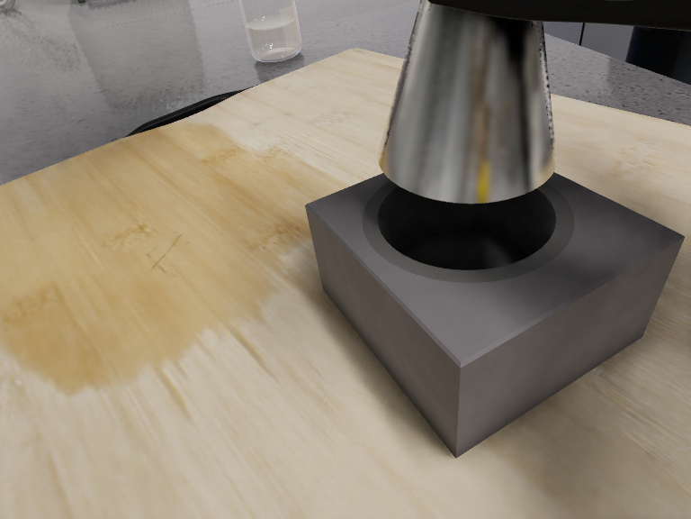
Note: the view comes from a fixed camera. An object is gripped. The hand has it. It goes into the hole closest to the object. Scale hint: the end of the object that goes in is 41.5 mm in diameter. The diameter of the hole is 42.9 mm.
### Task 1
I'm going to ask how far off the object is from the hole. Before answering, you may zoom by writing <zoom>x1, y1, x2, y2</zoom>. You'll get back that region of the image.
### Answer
<zoom>280, 0, 690, 410</zoom>
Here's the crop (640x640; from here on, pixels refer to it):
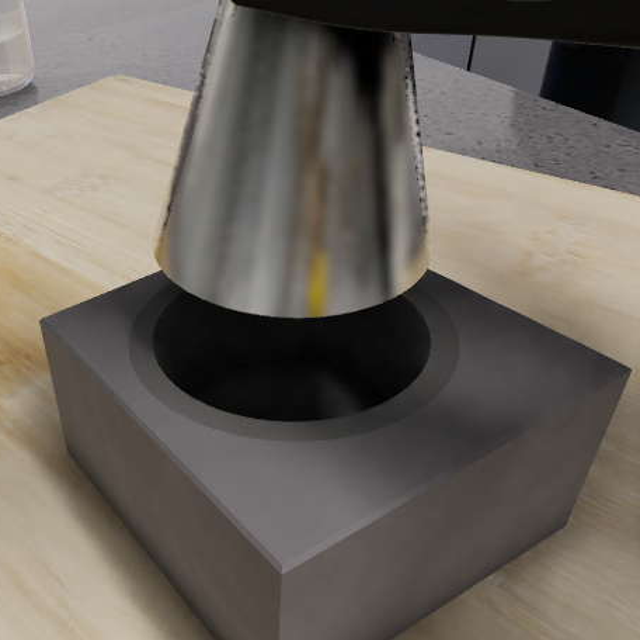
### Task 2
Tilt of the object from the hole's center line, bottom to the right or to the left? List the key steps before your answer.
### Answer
Bottom at [287, 239]
20 mm back along its center line: [300, 108]
If it were straight, that would be at [292, 107]
The difference has a component of 7.4 px to the right
At about 7.59 px/mm, that's 7.4 / 7.59 = 1.0 mm
Its top leans asin(1.0 / 20) = 3° that way, so its bottom points to the left
Final answer: Left
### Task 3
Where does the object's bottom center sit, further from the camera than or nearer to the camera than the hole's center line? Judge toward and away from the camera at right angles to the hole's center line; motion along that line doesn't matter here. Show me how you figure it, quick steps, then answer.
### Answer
Bottom at [287, 239], hole at [286, 331]
Gap along the axis ≈ 13.4 mm
Pushed straight in, it lands at [284, 312]
Its miss has a component of 19.2 px further from the camera
Scale that way ≈ 3.51 px/mm
Offset = 19.2 / 3.51 = 5.5 mm
Final answer: Further
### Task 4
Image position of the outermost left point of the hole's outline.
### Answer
[153, 329]
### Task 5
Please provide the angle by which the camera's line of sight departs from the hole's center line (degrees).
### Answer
55
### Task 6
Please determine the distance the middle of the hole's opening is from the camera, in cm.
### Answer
12.2 cm
